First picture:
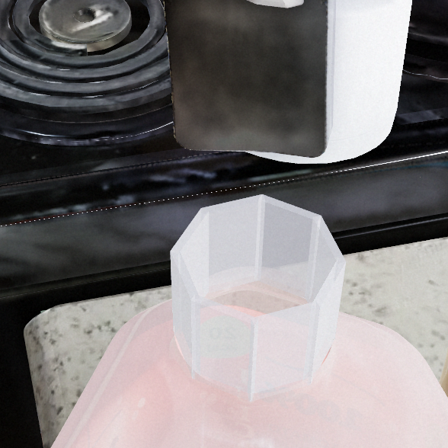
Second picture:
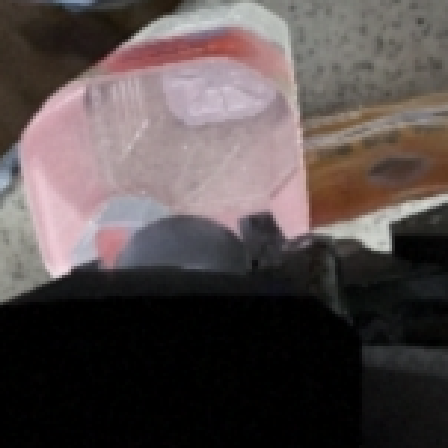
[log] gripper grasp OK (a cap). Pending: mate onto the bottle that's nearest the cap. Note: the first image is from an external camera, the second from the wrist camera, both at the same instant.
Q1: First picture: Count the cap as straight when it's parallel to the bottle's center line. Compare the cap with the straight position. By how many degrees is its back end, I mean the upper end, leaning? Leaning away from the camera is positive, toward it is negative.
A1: +8°
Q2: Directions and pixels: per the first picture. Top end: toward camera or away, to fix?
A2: toward
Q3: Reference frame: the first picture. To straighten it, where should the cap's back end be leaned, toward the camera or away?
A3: It should be leaned toward the camera.
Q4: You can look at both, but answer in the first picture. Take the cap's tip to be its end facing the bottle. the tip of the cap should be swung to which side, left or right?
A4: right
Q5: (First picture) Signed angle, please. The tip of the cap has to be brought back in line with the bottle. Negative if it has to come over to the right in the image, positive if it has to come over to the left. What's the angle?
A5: -4°
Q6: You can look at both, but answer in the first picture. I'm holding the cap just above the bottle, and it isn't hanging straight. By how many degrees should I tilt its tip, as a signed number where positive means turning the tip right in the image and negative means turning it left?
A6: 4°
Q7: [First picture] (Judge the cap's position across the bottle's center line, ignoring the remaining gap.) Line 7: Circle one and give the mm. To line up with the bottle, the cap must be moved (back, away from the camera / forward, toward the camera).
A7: Forward, toward the camera, 17.2 mm
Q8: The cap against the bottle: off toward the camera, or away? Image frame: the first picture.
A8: away
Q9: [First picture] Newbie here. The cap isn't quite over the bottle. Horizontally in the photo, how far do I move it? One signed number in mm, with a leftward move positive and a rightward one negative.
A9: +3.3 mm
